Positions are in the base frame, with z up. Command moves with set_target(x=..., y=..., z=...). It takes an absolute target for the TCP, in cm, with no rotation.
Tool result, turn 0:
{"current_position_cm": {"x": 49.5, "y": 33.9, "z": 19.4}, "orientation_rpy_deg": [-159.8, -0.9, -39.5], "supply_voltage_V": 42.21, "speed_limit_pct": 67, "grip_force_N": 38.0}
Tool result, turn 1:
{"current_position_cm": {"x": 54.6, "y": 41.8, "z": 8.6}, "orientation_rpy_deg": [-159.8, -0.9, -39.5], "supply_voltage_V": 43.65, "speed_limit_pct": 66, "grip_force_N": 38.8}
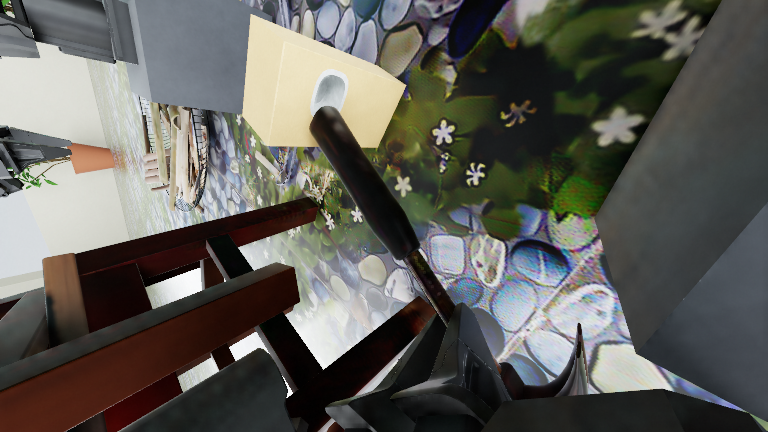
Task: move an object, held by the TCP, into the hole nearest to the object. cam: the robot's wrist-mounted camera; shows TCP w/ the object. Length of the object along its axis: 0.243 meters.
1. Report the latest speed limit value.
66%
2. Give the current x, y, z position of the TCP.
{"x": 54.6, "y": 41.8, "z": 8.6}
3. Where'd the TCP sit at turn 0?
{"x": 49.5, "y": 33.9, "z": 19.4}
